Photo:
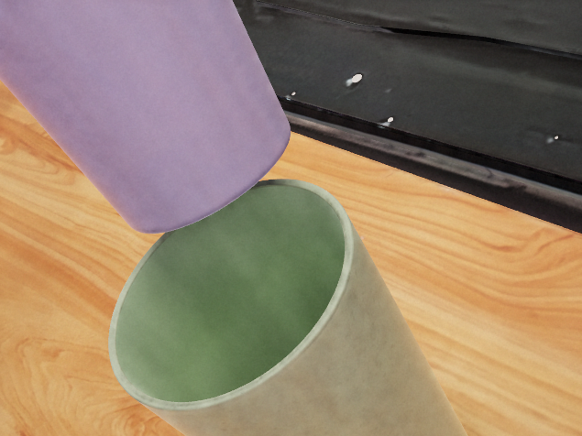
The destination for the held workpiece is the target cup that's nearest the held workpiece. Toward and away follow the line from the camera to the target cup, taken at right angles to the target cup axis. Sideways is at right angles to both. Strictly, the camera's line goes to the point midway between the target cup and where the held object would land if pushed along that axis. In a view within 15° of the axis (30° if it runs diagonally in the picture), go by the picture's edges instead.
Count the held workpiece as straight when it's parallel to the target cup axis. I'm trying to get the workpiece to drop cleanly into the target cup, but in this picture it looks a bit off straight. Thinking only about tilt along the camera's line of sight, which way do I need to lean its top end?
Toward the camera
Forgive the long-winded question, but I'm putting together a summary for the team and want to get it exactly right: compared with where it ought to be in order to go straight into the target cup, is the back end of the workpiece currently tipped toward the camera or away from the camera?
Away
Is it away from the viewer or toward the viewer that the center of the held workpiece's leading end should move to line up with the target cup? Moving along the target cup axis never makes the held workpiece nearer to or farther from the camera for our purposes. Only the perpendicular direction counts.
Toward
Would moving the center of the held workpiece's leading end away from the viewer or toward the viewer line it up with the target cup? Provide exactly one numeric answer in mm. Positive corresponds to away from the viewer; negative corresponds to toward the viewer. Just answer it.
-32.5
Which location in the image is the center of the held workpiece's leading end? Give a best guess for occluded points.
(211, 177)
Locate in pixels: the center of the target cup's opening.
(226, 287)
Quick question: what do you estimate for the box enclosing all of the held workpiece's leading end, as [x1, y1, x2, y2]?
[132, 121, 292, 237]
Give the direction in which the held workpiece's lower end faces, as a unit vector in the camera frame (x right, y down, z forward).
[0.49, 0.77, 0.41]
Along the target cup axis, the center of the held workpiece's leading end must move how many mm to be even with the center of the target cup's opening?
12.6 mm
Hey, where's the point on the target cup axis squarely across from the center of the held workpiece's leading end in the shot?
(204, 263)
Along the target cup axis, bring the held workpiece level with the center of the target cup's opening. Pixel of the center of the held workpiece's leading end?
(231, 201)
